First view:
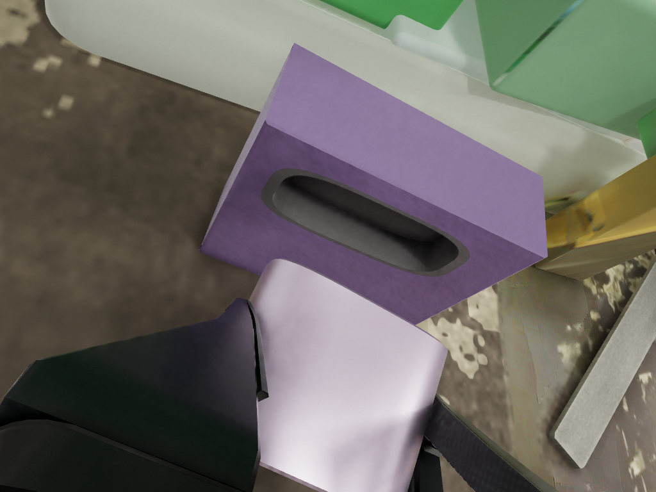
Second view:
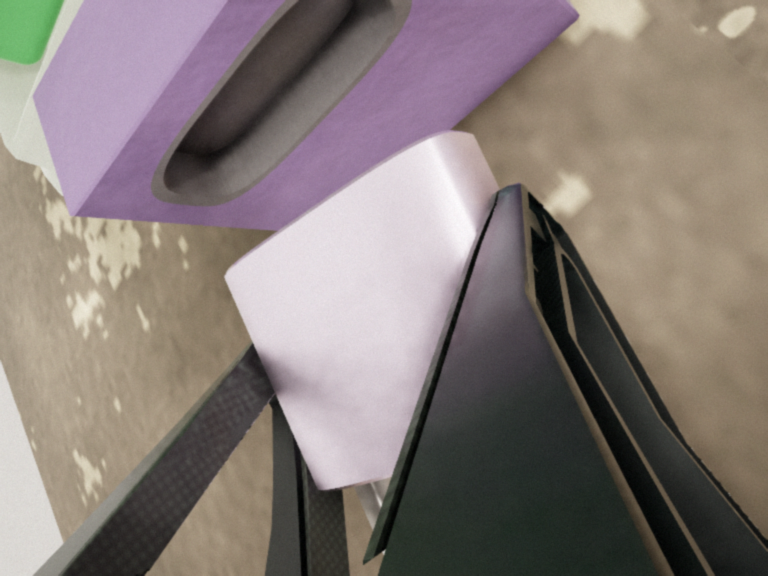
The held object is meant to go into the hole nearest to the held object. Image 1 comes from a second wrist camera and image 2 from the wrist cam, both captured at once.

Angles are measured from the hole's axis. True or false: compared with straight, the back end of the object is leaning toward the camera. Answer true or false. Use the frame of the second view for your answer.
false
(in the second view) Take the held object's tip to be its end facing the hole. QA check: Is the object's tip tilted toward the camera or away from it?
The tip is tilted 12° toward the camera.
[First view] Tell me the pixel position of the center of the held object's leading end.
(359, 305)
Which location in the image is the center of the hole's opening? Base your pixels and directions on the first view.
(367, 228)
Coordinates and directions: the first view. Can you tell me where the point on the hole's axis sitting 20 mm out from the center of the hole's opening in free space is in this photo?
(356, 288)
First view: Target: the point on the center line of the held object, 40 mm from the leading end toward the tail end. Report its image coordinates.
(300, 457)
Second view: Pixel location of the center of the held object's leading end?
(334, 206)
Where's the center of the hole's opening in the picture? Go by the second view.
(272, 106)
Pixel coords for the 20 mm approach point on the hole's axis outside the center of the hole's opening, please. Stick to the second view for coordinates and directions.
(312, 195)
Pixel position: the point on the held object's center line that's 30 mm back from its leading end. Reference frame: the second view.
(406, 363)
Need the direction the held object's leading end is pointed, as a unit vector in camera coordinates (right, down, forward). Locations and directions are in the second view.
[-0.42, -0.91, 0.07]
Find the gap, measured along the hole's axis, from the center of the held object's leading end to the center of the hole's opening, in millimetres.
23.8 mm
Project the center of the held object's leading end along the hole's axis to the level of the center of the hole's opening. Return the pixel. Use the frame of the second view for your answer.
(284, 100)
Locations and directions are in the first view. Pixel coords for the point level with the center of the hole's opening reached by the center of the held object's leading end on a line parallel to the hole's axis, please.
(371, 233)
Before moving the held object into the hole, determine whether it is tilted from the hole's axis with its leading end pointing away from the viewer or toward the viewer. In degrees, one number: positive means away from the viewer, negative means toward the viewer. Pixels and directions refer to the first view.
-6
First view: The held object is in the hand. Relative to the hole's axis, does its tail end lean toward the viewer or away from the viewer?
Away
